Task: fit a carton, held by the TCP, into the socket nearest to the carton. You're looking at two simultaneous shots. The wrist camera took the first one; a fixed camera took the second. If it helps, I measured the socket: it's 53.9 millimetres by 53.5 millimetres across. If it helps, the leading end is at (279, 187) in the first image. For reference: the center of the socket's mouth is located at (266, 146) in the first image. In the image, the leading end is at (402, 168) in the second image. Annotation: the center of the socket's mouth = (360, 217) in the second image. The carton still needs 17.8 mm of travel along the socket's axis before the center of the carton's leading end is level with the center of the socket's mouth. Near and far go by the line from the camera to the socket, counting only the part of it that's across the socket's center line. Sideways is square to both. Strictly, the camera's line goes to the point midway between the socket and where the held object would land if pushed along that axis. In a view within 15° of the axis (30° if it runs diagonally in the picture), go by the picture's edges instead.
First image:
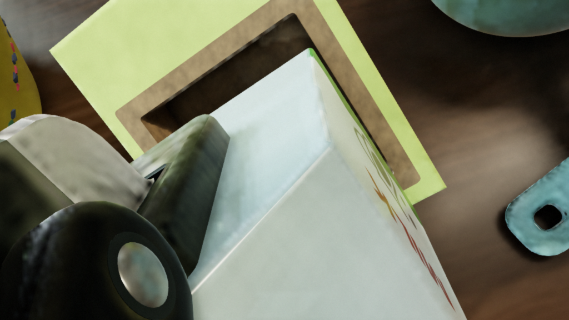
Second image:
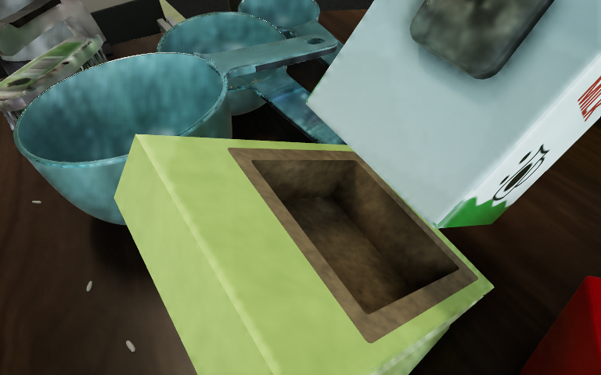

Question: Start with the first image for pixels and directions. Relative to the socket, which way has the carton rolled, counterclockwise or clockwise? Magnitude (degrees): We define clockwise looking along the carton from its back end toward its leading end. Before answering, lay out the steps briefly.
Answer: Across its leading end, its midline runs from (199, 233) to (368, 134)
Matched to the socket, that would run from (200, 234) to (368, 134)
So it's rolled about 0°
So: 0 degrees

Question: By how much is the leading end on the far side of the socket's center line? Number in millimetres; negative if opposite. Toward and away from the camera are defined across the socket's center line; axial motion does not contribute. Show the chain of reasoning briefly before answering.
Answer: The first image: leading end at (279, 187), socket at (266, 146)
The second image: leading end at (402, 168), socket at (360, 217)
Let g be the gap along the axis, d the offset away from the first image's camera, and s the offset to the right in the first image
s ≈ 7.3 mm
In the first image it looks 7.5 mm out along the axis: 0.34 g + 0.94 d - 0.08 s = 7.5
In the second image it looks 19.3 mm out along the axis: 0.88 g + 0.1 d + 0.46 s = 19.3
Solving: g = 17.9 mm, d = 2.1 mm
So: 2.1

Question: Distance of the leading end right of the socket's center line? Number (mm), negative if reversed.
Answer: 7.3

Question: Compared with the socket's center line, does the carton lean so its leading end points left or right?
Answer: left

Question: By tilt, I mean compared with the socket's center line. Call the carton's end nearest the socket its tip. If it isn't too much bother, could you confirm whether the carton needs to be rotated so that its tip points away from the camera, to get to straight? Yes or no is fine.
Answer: Yes

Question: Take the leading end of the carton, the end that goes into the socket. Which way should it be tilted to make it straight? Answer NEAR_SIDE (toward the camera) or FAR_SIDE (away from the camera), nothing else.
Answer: FAR_SIDE
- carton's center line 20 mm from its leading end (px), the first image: (277, 232)
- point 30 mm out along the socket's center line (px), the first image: (245, 187)
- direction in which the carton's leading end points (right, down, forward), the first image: [0.01, -0.42, 0.91]
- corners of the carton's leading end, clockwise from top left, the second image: (302, 102), (383, 131), (490, 225), (434, 231)
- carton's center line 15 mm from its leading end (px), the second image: (435, 127)
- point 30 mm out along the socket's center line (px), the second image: (421, 140)
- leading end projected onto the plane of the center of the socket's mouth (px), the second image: (368, 209)
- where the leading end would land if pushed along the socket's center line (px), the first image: (286, 163)
